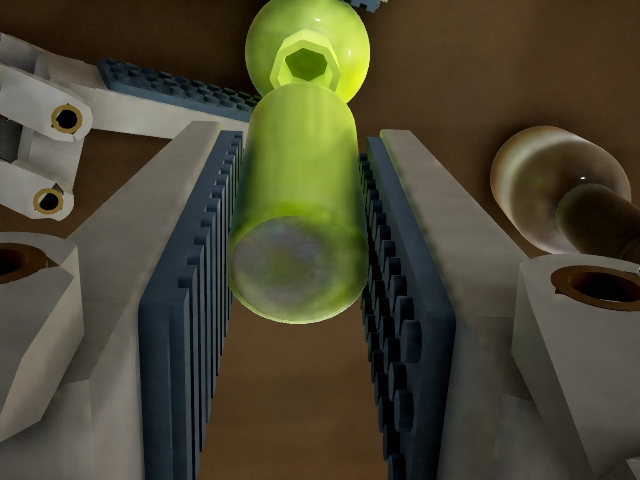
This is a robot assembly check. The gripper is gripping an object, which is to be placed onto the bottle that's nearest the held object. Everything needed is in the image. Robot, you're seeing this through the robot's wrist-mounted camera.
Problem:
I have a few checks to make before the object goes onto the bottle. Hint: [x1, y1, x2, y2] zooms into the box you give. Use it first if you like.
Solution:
[90, 20, 480, 410]
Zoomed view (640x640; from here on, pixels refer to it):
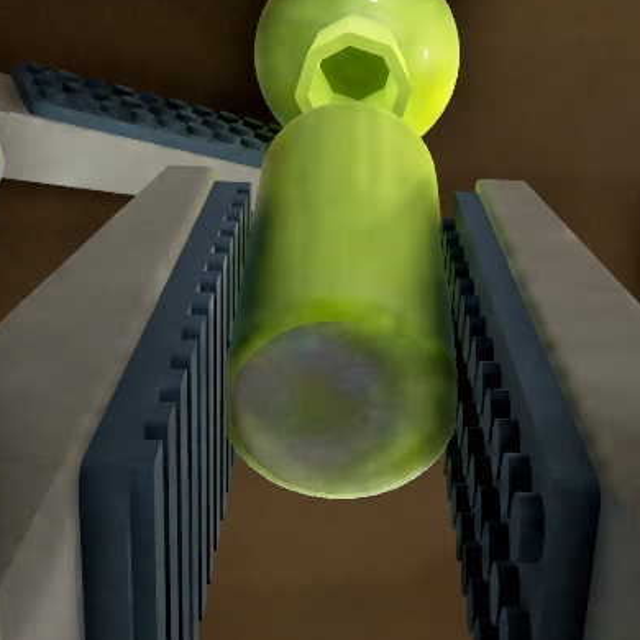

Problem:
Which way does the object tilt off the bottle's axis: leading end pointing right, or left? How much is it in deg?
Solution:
1° right

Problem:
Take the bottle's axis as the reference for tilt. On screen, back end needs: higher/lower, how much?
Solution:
Higher, 16°

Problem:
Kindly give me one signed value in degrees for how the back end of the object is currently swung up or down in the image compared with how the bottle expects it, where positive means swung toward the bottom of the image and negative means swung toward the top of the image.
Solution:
+16°

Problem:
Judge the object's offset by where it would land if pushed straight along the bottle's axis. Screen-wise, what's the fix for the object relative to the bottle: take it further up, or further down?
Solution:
Take it further up on the screen.

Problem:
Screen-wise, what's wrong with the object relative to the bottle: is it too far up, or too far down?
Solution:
It's too far down on the screen.
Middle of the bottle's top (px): (353, 92)
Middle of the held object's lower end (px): (348, 181)
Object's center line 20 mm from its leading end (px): (344, 289)
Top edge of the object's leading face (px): (347, 98)
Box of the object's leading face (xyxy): [261, 98, 435, 257]
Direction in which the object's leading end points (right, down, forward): [0.00, -0.57, 0.82]

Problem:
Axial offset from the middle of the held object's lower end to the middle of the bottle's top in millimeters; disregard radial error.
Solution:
Can't tell exactly when looking along the axis: probably 12 to 26 mm. A look from the side would settle it.
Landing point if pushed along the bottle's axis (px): (350, 147)
